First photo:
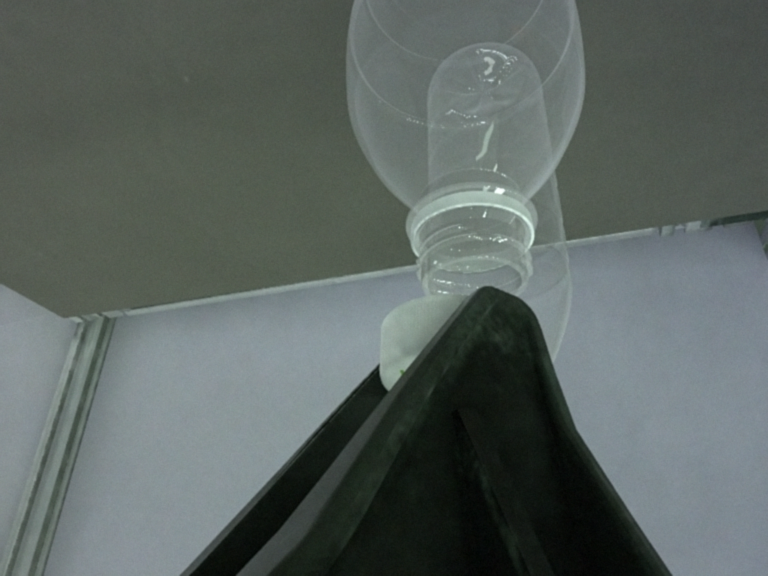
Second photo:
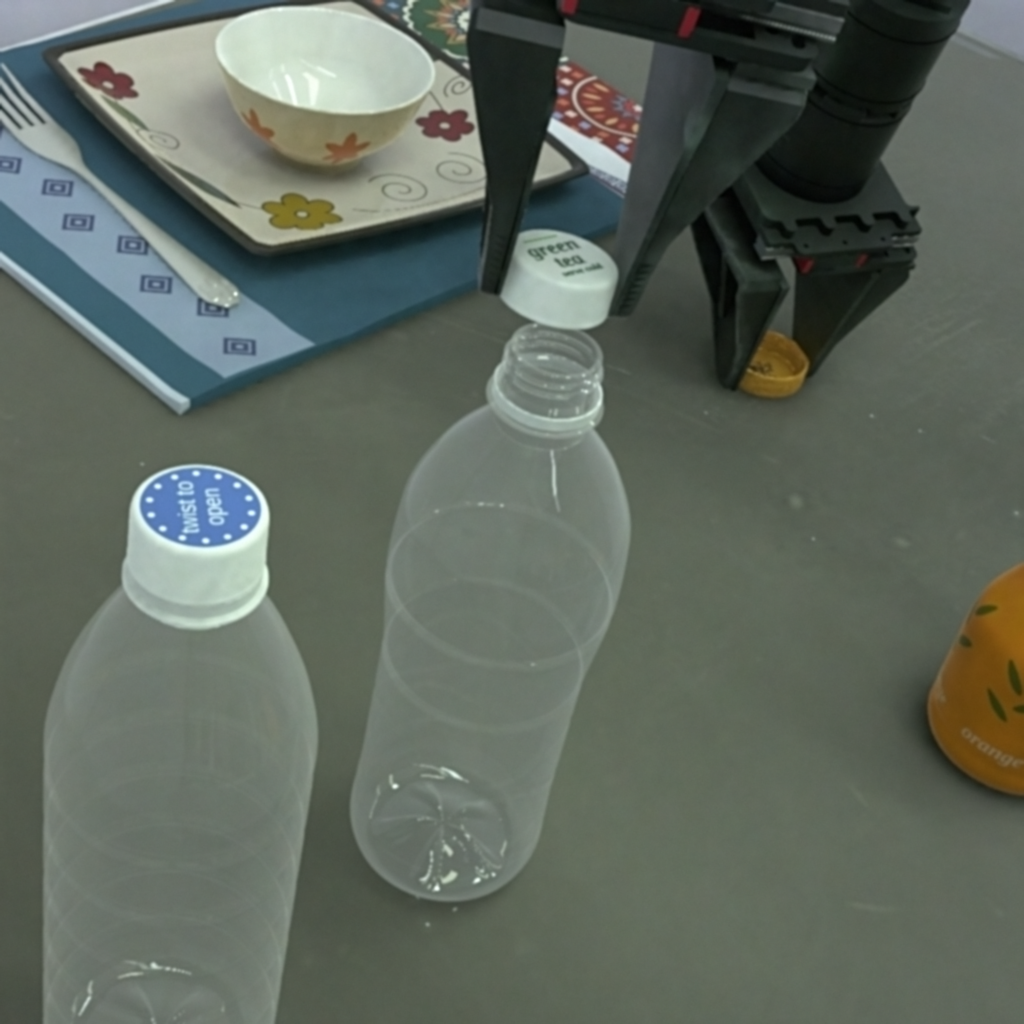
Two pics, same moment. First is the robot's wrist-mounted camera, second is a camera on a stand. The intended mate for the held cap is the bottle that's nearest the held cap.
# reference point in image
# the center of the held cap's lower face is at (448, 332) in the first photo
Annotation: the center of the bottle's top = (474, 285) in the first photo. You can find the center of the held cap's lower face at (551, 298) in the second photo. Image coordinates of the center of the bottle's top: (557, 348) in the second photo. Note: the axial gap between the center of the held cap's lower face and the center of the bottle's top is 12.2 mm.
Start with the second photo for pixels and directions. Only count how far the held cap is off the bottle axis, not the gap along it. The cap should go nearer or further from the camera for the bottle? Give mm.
Nearer, 4.4 mm.
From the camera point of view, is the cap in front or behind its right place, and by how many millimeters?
Behind, 4.4 mm
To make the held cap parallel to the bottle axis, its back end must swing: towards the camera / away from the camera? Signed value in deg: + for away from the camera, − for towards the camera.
-5.4
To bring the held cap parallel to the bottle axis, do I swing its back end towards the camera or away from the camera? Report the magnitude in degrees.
towards, 5.4°
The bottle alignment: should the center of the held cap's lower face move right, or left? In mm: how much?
right, 4.5 mm
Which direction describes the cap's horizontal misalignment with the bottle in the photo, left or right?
Left
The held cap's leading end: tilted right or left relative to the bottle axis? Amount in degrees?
left, 3.8°
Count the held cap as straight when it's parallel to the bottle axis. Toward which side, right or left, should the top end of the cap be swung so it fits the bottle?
left
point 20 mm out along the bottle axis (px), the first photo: (478, 364)
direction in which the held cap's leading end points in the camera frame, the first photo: [0.05, -0.81, 0.59]
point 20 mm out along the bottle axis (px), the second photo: (572, 286)
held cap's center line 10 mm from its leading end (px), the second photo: (562, 265)
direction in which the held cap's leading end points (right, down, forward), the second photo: [-0.25, 0.78, 0.57]
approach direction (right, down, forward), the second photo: [-0.18, 0.74, 0.64]
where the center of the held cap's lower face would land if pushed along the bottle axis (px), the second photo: (543, 335)
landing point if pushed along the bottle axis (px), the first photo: (447, 285)
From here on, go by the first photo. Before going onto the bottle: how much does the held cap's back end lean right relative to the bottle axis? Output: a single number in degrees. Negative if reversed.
-0.6
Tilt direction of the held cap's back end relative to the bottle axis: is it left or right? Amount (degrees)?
left, 0.6°
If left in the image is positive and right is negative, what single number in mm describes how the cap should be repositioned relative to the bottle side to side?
-6.3 mm
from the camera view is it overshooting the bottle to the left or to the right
to the left
